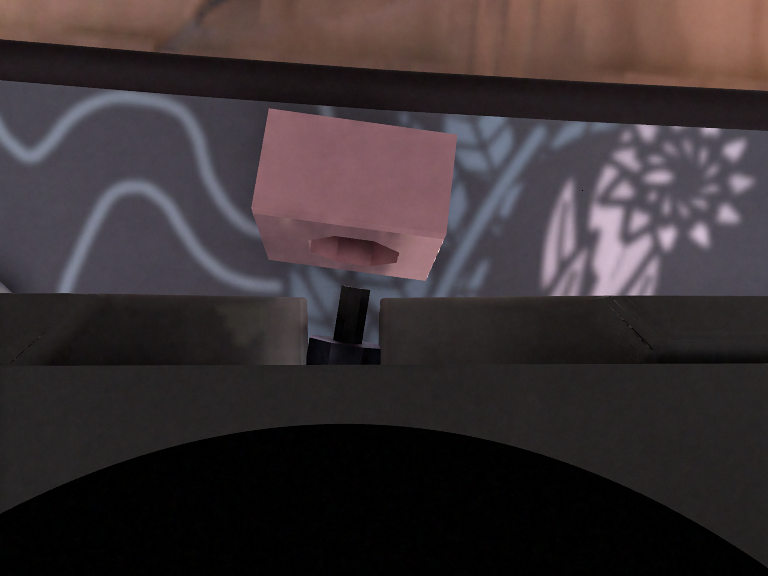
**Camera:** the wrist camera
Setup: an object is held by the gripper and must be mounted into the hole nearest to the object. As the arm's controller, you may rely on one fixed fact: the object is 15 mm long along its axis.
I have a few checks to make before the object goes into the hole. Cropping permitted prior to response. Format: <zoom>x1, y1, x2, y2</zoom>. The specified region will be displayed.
<zoom>260, 170, 450, 360</zoom>
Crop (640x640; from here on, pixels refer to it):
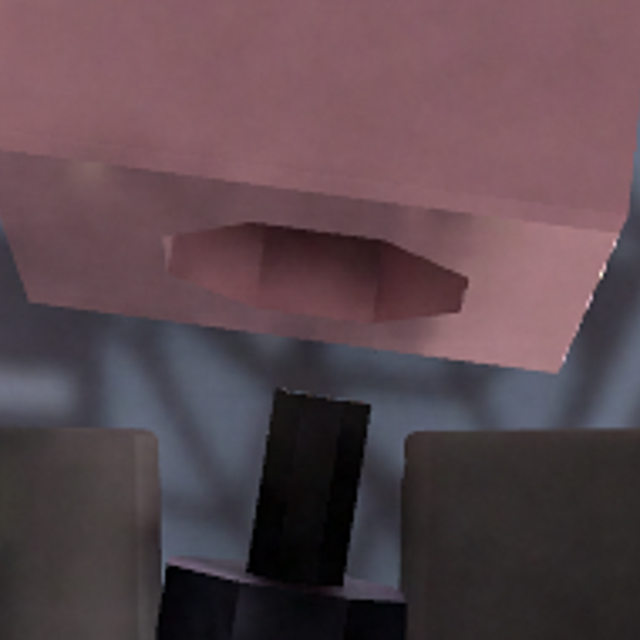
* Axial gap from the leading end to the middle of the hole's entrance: 3 mm
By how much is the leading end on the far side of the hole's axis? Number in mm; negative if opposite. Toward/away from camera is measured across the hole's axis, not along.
6
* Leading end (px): (323, 396)
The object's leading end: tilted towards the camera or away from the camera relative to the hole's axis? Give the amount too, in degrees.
Towards, 14 deg
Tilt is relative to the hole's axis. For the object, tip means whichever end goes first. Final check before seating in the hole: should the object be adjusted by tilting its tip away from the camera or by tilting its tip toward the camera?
It should be adjusted by tilting its tip 14° away from the camera.
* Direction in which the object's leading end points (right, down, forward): [0.16, -0.99, -0.01]
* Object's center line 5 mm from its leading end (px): (302, 526)
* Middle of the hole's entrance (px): (315, 275)
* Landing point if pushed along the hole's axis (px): (333, 322)
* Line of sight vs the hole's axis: 74 deg
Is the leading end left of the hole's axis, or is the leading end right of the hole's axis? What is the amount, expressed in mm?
Right, 1 mm
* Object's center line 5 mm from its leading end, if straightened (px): (305, 524)
